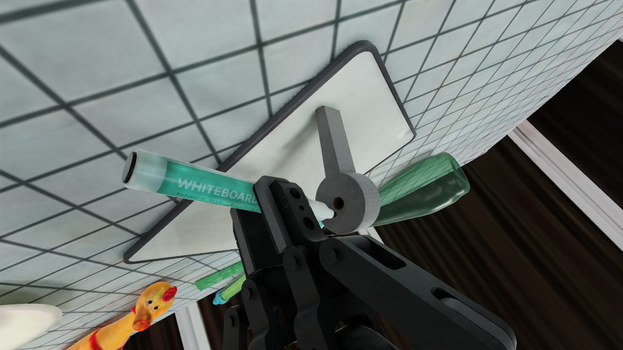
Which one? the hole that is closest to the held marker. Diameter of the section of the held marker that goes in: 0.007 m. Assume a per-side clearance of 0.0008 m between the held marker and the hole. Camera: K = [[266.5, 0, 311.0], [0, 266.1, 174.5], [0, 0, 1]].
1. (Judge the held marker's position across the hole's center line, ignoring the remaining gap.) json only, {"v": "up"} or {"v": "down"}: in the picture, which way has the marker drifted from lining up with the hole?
{"v": "down"}
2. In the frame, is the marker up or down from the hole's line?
It's down from the line in the frame.
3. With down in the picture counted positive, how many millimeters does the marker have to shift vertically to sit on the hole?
-8 mm
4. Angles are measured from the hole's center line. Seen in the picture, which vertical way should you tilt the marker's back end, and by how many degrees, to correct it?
Down, 15°
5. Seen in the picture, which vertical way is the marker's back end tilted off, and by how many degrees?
Up, 15°
